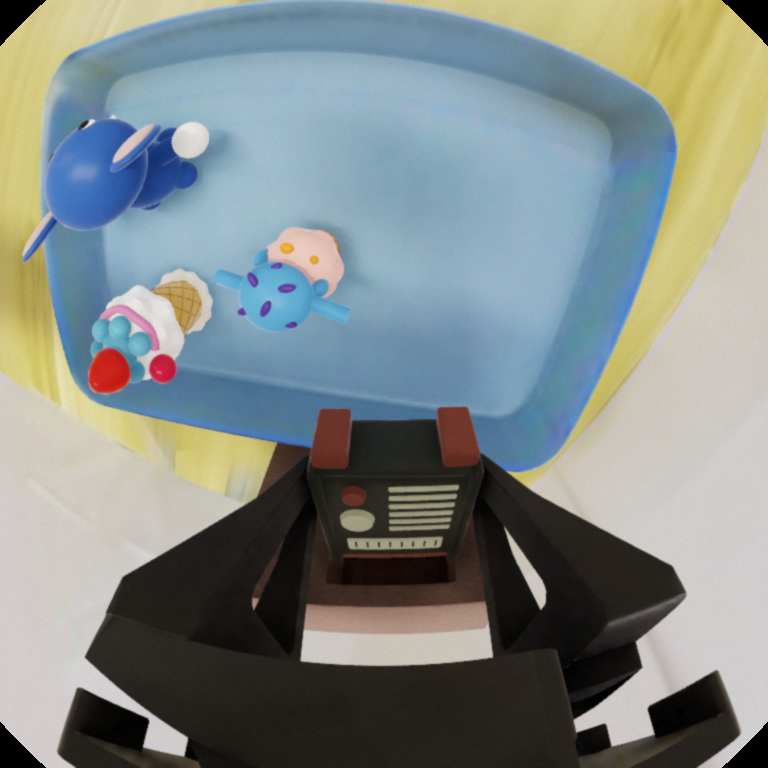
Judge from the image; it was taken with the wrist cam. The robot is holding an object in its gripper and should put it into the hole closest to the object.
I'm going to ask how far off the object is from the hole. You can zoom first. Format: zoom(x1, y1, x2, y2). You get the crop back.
zoom(240, 340, 550, 650)
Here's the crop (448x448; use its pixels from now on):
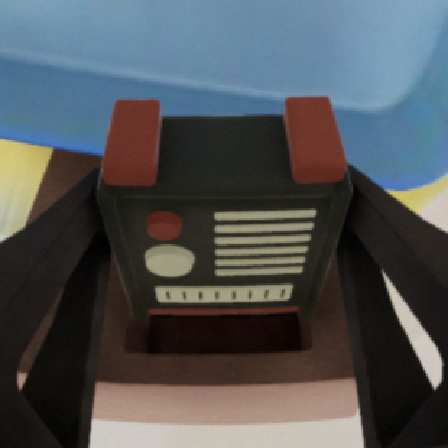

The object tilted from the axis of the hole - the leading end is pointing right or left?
left

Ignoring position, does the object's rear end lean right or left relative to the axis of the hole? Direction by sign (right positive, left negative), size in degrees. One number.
3

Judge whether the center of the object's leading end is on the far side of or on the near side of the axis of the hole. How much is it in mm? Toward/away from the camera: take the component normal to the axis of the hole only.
5.5 mm to the far side

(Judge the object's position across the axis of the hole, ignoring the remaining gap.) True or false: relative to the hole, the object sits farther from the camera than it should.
True

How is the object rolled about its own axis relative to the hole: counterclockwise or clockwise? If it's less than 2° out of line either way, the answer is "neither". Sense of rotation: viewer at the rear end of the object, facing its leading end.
neither

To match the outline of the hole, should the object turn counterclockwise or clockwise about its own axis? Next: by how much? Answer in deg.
1° clockwise

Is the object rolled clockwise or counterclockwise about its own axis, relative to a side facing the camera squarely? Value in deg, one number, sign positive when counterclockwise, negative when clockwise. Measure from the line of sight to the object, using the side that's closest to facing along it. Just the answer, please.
1

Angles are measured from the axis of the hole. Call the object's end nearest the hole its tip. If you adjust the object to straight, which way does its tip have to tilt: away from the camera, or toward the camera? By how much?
Toward the camera, 4 degrees

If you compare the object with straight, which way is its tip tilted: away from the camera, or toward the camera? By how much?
Away from the camera, 4 degrees
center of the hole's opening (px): (217, 310)
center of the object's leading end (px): (222, 287)
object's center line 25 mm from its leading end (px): (223, 240)
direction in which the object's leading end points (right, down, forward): [0.02, 0.80, 0.59]
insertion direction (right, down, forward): [0.08, 0.84, 0.54]
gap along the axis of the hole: 4.0 mm
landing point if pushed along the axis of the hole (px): (223, 294)
